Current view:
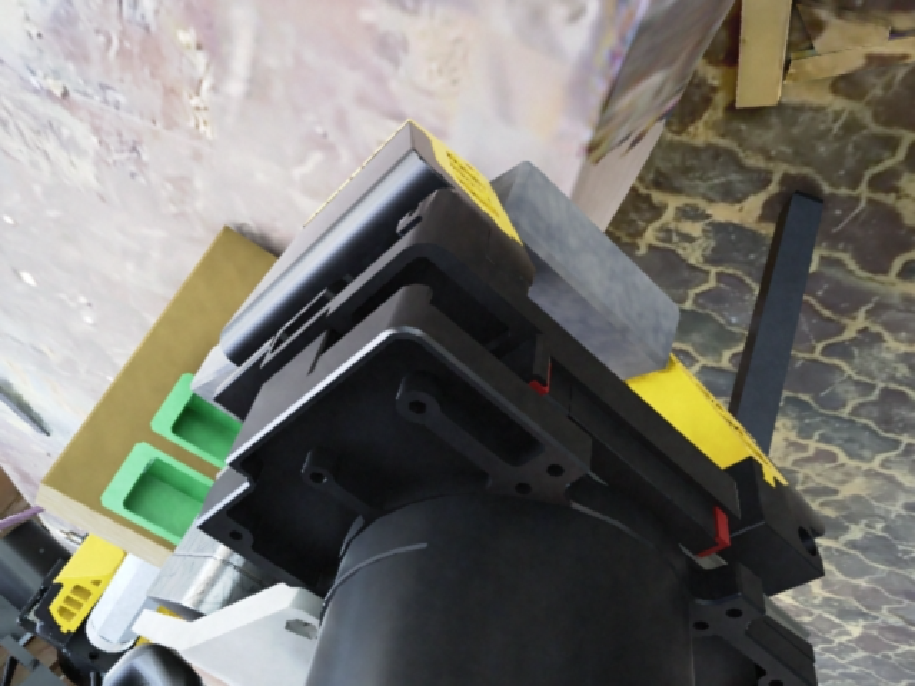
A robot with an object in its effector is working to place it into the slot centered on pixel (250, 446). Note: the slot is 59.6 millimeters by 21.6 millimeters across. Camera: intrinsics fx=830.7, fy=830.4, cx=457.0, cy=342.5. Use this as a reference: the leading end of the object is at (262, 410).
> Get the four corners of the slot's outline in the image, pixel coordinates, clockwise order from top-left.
(197, 385), (327, 461), (303, 507), (168, 431)

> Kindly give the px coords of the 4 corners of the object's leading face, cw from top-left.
(212, 346), (330, 428), (309, 471), (185, 389)

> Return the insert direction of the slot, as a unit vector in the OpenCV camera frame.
[-0.46, 0.34, 0.82]

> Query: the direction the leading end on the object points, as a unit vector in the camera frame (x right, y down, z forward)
[-0.62, 0.25, 0.74]

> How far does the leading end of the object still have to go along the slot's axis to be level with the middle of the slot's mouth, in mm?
11.4 mm

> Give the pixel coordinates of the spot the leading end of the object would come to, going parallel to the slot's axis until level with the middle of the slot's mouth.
(254, 418)

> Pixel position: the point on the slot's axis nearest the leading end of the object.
(258, 439)

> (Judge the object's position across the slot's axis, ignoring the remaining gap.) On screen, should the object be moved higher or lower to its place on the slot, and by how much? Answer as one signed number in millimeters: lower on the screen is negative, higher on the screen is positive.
-11.9 mm

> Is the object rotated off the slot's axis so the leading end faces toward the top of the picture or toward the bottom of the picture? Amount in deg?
3 degrees up

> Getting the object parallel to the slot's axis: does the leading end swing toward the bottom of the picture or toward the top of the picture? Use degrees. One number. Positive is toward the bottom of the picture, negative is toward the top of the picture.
3

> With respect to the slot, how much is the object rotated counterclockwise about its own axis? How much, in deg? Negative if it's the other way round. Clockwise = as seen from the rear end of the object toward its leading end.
1

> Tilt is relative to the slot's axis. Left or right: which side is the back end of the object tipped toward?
Right
